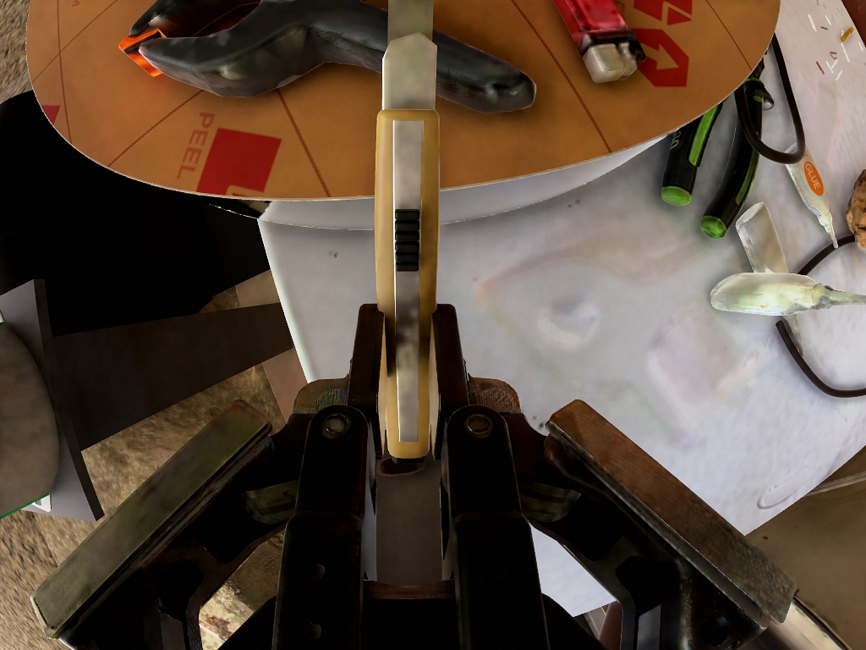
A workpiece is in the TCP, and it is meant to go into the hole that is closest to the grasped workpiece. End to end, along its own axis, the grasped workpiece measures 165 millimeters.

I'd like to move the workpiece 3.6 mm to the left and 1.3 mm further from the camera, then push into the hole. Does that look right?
No. Swing the workpiece's back end 7° to the left and 14° further from the camera, pivoting on its leading end. Then make that move, and guide it straight in.

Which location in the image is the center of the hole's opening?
(400, 465)

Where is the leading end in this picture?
(408, 457)

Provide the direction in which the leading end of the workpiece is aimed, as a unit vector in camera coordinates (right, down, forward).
[-0.03, 0.82, 0.58]

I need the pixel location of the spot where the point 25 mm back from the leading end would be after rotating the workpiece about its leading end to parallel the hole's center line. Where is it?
(396, 403)

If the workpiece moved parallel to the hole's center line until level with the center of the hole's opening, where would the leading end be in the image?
(410, 465)
